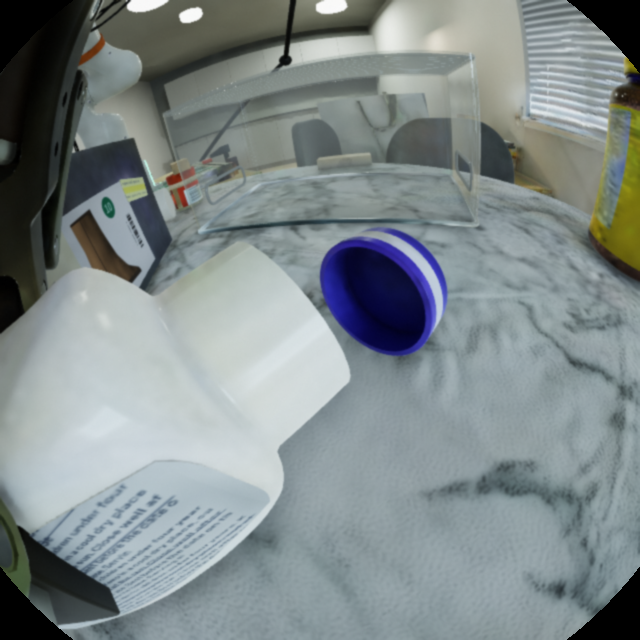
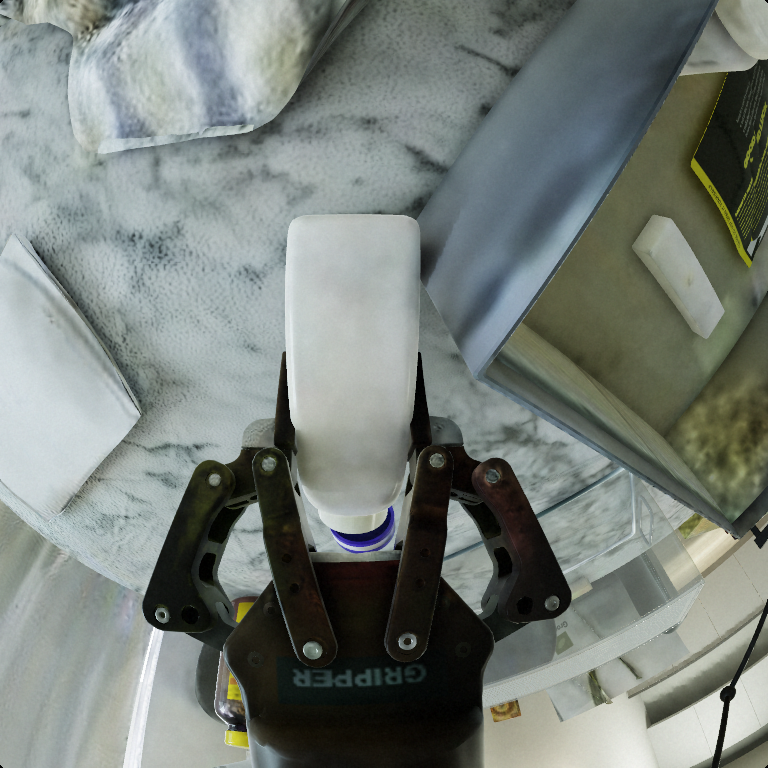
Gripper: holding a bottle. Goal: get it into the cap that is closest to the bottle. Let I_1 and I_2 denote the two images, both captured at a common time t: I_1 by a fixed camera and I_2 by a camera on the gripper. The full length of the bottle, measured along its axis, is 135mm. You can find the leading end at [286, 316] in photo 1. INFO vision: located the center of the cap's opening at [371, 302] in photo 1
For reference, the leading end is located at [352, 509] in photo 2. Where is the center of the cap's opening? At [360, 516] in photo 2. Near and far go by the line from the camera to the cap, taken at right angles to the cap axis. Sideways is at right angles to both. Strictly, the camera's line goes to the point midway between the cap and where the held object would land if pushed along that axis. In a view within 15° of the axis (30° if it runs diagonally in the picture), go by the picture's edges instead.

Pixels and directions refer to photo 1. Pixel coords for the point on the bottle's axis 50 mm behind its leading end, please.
[109, 467]
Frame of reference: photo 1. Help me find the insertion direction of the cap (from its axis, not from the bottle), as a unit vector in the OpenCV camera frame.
[0.65, -0.54, 0.54]
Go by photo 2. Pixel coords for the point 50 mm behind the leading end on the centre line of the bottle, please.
[352, 423]
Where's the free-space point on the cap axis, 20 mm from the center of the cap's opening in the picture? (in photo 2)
[355, 496]
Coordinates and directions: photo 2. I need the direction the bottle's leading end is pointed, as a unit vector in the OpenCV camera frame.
[-0.04, 0.91, 0.41]
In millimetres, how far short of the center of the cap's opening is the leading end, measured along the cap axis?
31.0 mm
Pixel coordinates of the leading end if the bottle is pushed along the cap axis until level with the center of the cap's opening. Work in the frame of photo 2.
[362, 539]
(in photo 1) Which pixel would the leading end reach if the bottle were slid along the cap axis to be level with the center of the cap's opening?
[370, 253]
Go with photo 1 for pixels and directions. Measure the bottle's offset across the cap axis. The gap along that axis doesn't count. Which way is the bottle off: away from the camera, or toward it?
toward
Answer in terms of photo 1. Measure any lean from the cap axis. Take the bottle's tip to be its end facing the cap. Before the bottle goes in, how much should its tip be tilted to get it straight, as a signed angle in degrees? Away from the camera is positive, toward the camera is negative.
+15°
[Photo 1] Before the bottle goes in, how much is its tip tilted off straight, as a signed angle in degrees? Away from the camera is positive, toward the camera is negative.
-15°
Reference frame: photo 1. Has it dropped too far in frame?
No
